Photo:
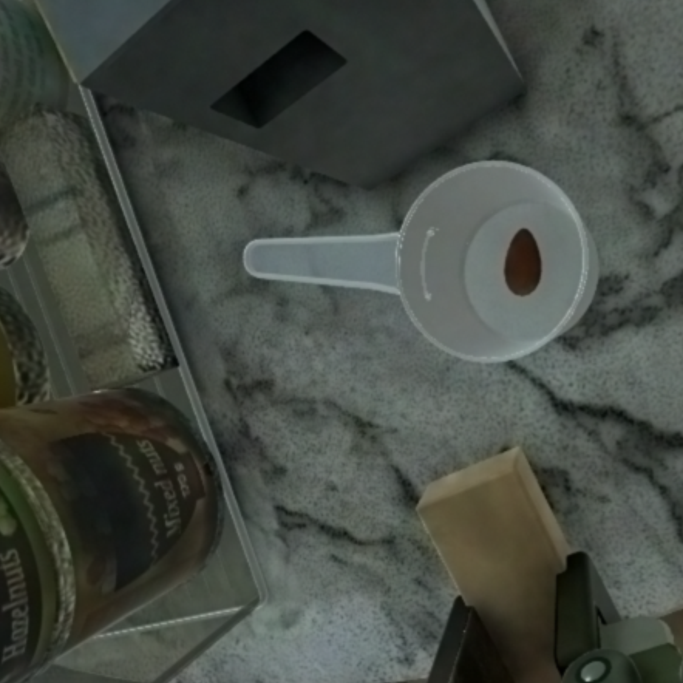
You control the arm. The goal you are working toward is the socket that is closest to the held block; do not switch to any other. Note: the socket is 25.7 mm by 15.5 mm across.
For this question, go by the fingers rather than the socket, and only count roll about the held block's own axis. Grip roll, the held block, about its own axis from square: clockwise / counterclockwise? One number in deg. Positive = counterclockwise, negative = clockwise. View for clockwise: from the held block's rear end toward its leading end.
0
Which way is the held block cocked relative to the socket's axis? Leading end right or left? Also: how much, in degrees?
Left, 1°
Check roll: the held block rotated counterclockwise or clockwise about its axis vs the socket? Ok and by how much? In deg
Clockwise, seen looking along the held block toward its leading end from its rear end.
Clockwise, 6°
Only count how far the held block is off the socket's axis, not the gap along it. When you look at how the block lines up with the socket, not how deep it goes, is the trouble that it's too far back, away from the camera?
Yes
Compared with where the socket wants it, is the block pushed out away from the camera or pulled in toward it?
Pushed out
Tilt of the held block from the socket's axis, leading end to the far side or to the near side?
Near side
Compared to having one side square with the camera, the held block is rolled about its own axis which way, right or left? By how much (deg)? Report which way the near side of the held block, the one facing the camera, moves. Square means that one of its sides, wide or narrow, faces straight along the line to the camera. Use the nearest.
Left, 18°
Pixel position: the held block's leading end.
[468, 475]
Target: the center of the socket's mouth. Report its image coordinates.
[280, 83]
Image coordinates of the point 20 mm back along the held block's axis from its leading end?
[506, 551]
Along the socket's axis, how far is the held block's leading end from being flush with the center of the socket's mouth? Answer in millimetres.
90 mm
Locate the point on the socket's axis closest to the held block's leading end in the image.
[472, 481]
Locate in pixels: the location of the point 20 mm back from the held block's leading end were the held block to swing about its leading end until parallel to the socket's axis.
[507, 555]
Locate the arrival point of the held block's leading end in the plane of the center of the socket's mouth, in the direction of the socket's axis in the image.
[292, 109]
